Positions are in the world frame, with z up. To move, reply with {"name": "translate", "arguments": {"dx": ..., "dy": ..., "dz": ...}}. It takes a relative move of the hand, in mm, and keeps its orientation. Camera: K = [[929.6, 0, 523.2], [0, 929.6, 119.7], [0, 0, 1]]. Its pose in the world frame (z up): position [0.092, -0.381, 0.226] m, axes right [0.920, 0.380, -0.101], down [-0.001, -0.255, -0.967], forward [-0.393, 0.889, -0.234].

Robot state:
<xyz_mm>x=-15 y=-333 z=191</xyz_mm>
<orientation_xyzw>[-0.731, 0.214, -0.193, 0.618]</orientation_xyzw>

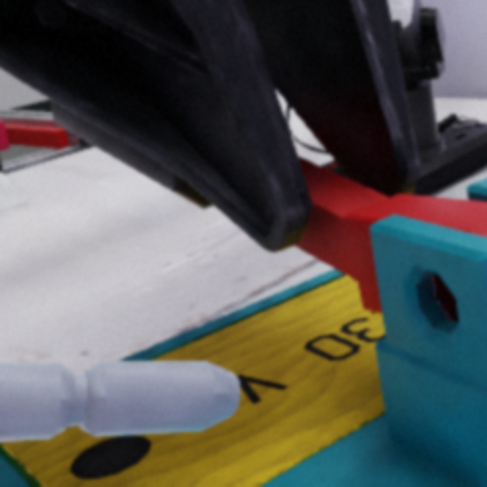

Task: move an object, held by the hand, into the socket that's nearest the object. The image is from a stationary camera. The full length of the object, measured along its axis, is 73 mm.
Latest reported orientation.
[-0.731, 0.214, -0.193, 0.618]

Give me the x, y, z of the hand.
x=-15 y=-333 z=191
